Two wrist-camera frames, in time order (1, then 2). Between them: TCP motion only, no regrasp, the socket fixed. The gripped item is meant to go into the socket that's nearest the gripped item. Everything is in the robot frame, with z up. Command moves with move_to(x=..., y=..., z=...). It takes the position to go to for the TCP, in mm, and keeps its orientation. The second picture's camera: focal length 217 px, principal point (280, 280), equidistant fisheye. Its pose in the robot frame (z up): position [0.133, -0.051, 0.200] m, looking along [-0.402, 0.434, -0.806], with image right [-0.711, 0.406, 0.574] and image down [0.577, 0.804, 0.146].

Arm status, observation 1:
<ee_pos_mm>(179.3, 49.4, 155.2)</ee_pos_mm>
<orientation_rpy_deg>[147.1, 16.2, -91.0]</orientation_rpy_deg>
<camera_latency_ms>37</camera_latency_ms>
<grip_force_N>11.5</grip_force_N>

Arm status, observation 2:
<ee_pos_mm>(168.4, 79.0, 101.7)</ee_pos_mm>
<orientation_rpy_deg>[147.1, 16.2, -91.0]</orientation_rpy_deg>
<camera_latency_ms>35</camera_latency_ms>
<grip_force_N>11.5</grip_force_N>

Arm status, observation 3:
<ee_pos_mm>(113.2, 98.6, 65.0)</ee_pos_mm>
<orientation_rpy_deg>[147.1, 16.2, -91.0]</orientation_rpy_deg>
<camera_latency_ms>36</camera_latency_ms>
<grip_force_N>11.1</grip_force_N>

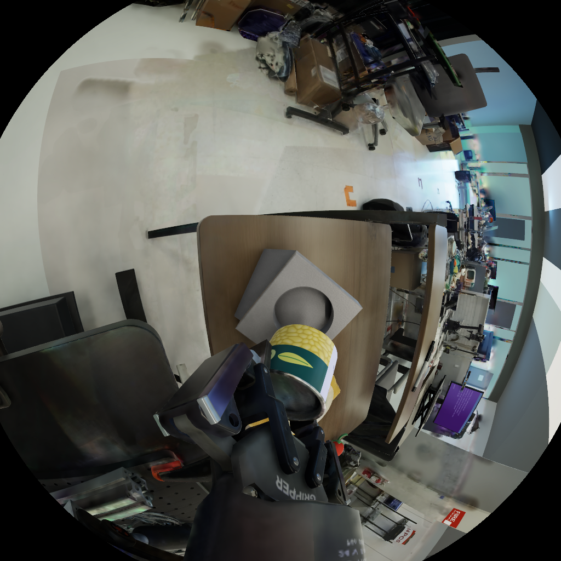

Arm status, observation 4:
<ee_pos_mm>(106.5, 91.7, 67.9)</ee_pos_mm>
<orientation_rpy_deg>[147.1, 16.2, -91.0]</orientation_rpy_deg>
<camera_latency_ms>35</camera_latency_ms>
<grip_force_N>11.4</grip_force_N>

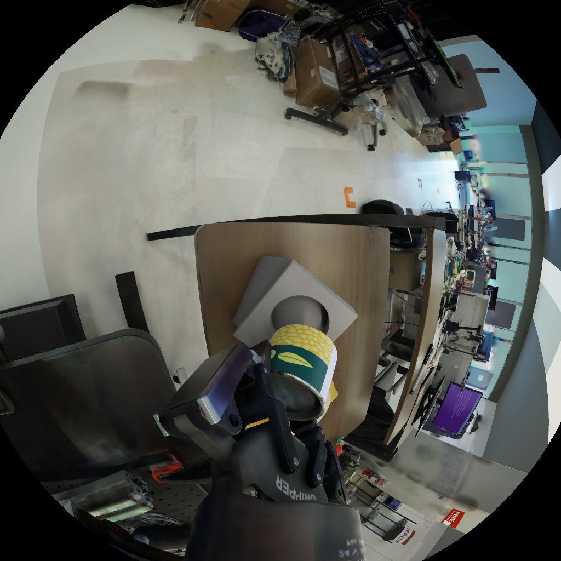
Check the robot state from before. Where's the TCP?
(106.5, 91.7, 67.9)

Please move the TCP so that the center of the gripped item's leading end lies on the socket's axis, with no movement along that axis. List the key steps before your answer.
Now at (106.5, 91.7, 67.9)
Move by (-1.6, -10.9, -2.4)
x: 106.5 - 1.6 = 104.9
y: 91.7 - 10.9 = 80.8
z: 67.9 - 2.4 = 65.5
Final answer: move_to(x=104.9, y=80.8, z=65.5)
